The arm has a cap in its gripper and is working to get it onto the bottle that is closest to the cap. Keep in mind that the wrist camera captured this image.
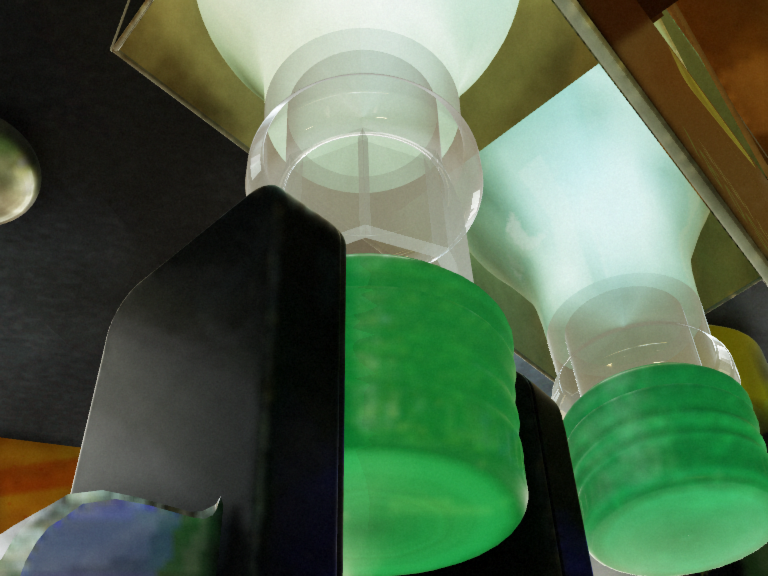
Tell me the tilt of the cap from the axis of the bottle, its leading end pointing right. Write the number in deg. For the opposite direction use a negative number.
1.4

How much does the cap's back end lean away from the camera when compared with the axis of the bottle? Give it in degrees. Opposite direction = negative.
5.4

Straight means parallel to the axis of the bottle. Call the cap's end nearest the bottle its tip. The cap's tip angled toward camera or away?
toward

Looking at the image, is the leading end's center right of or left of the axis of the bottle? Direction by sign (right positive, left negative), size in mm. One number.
-0.1
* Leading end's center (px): [368, 335]
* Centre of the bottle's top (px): [368, 307]
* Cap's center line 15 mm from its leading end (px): [367, 487]
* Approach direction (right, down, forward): [-0.03, -0.71, 0.70]
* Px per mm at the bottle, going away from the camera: 7.4
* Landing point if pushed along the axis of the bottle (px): [367, 306]
